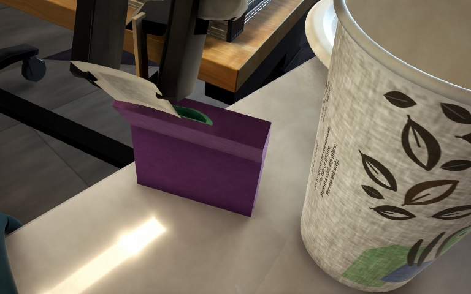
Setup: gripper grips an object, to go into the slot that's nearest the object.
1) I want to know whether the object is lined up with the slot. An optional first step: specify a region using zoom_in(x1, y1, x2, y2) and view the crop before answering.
zoom_in(50, 0, 260, 210)
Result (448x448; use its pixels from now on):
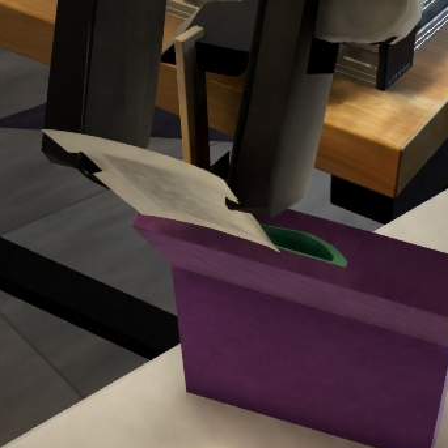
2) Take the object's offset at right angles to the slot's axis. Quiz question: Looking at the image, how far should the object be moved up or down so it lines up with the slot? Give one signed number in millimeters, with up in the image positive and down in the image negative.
+0.7 mm
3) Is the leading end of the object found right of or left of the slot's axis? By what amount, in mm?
8.5 mm left
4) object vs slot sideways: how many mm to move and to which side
8.5 mm, right
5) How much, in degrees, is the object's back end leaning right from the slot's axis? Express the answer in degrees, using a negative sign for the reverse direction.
-1
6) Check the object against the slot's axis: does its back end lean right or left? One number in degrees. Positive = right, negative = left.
-1
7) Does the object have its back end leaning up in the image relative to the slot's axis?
No
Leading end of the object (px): (211, 231)
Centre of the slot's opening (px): (262, 231)
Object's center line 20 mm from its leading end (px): (175, 194)
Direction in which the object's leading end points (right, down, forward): [0.06, 0.19, 0.98]
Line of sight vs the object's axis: 23°
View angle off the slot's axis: 23°
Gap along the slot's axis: 2.6 mm
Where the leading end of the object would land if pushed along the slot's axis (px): (215, 236)
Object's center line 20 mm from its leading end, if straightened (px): (178, 186)
